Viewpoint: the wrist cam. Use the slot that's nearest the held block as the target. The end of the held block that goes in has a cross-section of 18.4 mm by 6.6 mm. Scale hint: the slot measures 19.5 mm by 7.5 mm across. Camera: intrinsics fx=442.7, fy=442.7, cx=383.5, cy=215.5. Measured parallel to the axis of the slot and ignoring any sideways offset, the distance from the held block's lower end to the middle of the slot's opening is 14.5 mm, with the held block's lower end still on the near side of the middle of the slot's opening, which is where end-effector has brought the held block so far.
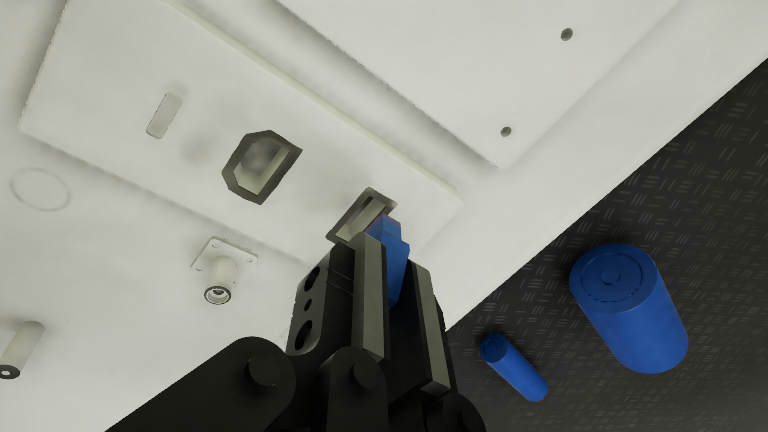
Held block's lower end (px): (372, 237)
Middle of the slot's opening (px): (360, 221)
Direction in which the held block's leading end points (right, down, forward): [-0.01, -0.62, 0.78]
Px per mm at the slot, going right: 3.0
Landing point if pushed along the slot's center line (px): (367, 208)

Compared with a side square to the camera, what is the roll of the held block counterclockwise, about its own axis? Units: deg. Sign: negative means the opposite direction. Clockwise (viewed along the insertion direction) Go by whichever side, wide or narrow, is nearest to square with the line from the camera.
-36

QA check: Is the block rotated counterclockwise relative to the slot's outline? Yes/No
Yes

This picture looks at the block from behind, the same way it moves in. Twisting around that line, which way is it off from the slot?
Counterclockwise.

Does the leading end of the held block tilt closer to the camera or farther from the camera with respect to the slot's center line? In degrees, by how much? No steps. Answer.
1° closer

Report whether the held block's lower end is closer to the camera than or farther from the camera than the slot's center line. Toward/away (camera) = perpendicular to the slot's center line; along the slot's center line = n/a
Closer

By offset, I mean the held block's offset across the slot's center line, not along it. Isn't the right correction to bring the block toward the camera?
No

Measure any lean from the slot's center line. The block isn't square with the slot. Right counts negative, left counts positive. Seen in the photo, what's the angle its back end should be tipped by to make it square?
-8°

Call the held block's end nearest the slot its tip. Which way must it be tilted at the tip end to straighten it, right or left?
left
